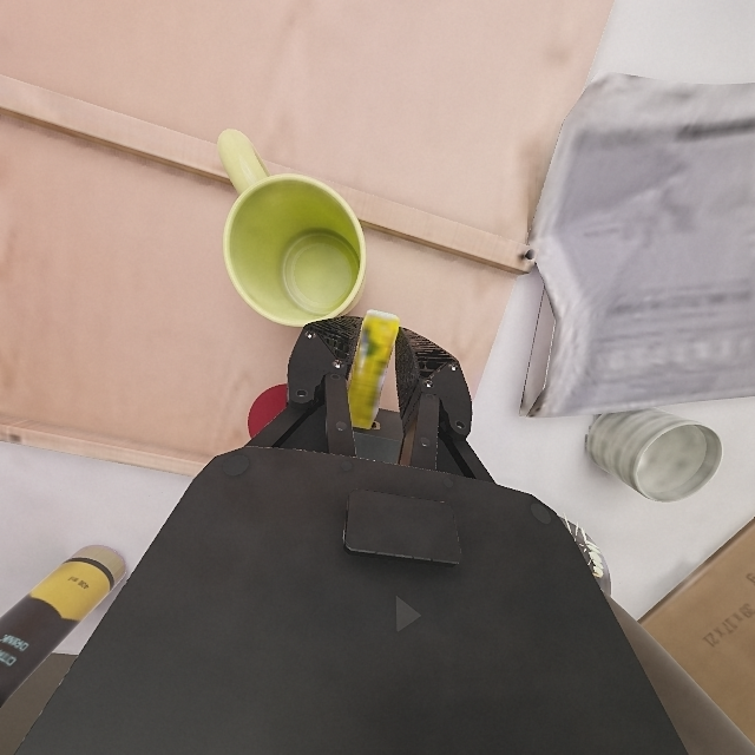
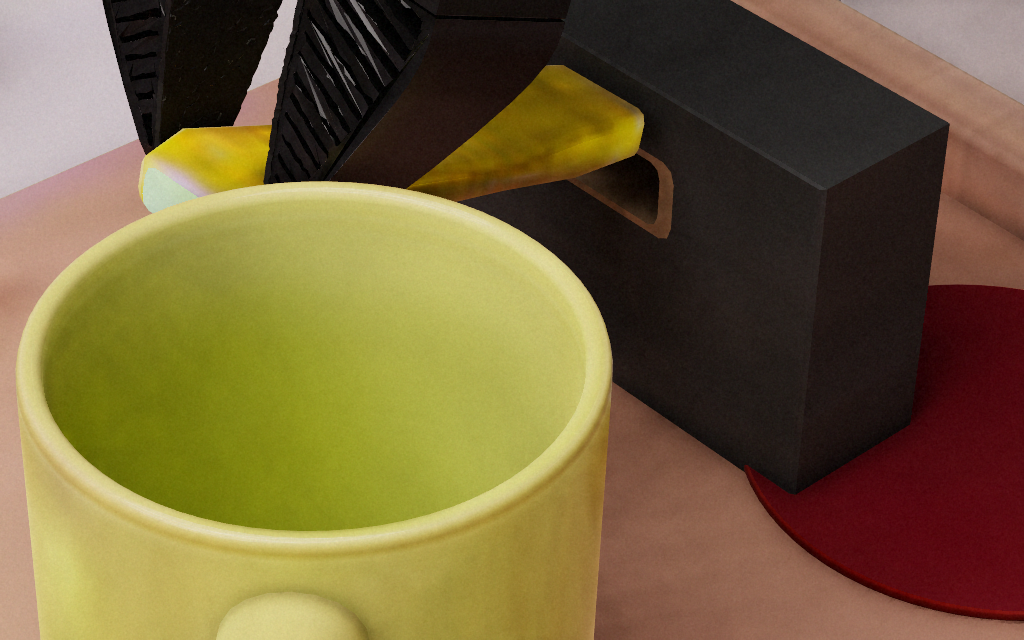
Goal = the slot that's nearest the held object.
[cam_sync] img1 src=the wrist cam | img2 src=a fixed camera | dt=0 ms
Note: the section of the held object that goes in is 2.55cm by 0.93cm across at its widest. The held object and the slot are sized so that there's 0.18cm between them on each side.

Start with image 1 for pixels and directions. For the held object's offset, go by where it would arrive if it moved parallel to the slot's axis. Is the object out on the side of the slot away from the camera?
No

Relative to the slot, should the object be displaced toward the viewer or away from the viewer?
Away from the viewer

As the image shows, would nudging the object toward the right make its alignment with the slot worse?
No

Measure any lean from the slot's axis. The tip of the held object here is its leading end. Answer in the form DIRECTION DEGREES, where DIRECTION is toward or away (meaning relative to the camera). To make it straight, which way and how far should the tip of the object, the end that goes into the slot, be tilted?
toward 15.2
